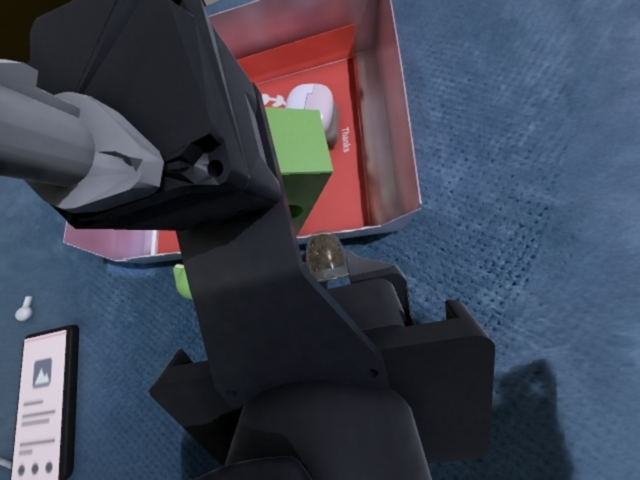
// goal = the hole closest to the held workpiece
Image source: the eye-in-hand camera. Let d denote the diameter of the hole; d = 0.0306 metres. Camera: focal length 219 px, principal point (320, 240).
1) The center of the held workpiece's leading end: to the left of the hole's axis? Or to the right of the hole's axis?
right

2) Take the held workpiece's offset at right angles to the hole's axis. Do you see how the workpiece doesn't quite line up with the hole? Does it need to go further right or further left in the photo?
It needs to go further left.

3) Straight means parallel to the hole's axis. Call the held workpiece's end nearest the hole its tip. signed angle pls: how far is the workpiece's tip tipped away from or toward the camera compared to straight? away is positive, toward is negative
-6°

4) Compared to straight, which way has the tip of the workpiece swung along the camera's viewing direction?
Toward the camera

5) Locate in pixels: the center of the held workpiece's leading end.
(320, 232)

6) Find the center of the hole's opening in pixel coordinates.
(283, 213)

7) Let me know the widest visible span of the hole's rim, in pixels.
41

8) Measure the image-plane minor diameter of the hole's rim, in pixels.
15

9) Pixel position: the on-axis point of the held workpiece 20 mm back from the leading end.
(326, 258)

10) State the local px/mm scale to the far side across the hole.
0.5

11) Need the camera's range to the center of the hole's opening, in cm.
16.9 cm

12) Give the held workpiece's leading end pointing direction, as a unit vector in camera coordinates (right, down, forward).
[-0.22, -0.97, 0.12]

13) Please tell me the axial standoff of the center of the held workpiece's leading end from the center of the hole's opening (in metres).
0.020

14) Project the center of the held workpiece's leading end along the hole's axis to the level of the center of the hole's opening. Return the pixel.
(315, 207)
